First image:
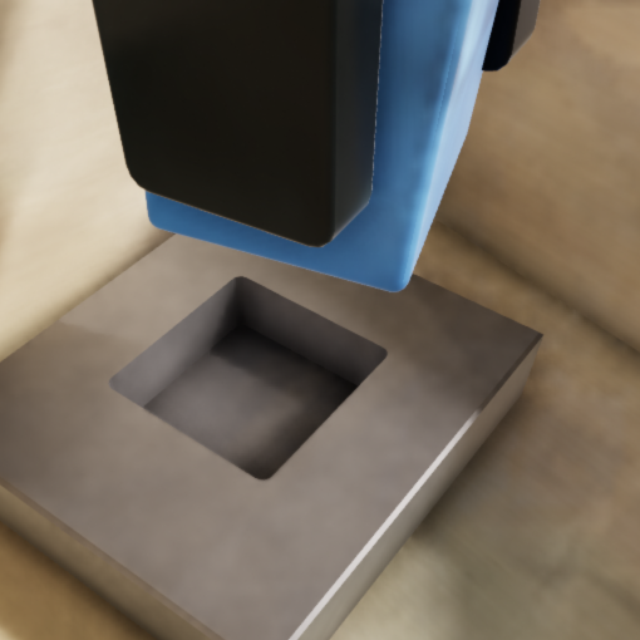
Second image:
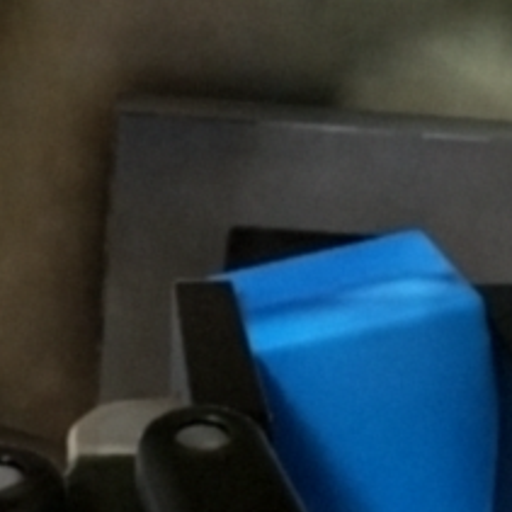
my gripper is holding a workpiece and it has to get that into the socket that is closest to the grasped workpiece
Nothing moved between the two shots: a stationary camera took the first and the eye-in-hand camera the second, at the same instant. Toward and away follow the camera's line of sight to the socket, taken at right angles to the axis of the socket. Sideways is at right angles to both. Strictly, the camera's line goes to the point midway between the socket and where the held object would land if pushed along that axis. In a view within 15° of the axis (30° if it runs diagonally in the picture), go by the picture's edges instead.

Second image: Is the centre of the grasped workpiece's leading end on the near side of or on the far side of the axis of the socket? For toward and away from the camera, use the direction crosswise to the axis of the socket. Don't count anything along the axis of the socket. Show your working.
The second image: leading end at (328, 353), socket at (318, 322)
The first image: leading end at (315, 181), socket at (250, 367)
Let g be the gap along the axis, d the offset away from the second image's camera, and s the offset to the right in the second image
s ≈ -0.2 mm
In the second image it looks 4.2 mm out along the axis: 0.38 g + 0.93 d = 4.2
In the first image it looks 20.2 mm out along the axis: 0.7 g + 0.18 d - 0.69 s = 20.2
Solving: g = 30.7 mm, d = -8.0 mm
Answer: Near side
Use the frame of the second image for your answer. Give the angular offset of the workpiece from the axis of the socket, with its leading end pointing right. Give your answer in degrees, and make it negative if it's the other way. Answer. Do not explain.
-2
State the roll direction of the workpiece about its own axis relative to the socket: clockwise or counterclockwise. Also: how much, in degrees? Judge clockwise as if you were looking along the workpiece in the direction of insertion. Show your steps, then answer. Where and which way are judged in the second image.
Across its leading end, its midline runs from (217, 379) to (441, 327)
Matched to the socket, that would run from (214, 346) to (441, 360)
So it's rolled about 17° counterclockwise
Answer: 17 degrees counterclockwise
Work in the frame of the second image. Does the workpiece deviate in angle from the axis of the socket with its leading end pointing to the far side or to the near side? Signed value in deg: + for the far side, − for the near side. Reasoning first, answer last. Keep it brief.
If it were straight, the workpiece would be seen about 23° from end-on
It's seen about 22° from end-on
Its tail end leans 23 - 22 = 1° to the near side, so its leading end points to the far side
Answer: +1
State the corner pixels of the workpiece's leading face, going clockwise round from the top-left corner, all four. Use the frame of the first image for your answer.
(246, 86), (466, 138), (402, 302), (144, 231)
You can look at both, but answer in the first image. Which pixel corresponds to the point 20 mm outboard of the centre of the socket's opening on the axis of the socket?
(247, 251)
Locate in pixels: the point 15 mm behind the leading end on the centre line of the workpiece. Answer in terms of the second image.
(349, 395)
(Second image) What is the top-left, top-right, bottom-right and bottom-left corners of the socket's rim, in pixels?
(228, 224), (431, 239), (406, 415), (210, 402)
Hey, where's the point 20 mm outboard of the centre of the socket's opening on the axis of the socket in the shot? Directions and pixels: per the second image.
(337, 374)
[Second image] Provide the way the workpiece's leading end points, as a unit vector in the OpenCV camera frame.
[-0.03, -0.24, 0.97]
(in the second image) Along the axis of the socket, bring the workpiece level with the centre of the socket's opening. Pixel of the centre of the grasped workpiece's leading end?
(301, 275)
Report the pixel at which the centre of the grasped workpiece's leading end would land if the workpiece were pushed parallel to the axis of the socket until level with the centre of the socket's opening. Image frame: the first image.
(305, 376)
